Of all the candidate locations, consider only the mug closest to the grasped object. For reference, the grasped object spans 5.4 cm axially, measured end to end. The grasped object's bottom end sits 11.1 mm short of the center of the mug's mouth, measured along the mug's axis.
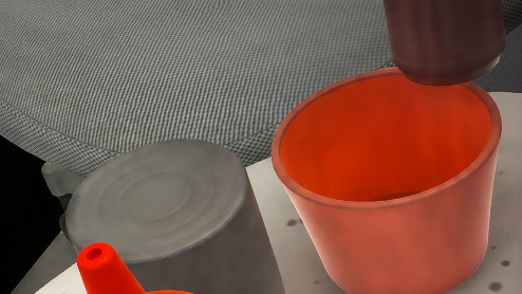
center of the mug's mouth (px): (382, 131)
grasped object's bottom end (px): (450, 62)
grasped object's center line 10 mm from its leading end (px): (445, 26)
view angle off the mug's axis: 54°
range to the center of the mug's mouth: 25.9 cm
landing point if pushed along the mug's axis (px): (454, 98)
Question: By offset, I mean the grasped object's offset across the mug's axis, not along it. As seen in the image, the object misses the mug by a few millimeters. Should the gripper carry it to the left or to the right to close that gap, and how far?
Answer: To the left, 19.2 mm
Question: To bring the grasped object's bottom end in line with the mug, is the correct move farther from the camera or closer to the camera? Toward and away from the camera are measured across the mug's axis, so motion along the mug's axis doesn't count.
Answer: closer
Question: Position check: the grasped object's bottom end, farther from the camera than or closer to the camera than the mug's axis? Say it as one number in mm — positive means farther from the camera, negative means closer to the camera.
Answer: 8.9
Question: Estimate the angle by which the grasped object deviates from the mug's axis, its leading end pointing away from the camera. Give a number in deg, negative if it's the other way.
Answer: -5
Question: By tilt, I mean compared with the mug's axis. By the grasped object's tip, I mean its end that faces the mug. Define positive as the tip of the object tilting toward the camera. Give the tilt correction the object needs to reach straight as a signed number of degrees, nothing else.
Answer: -5
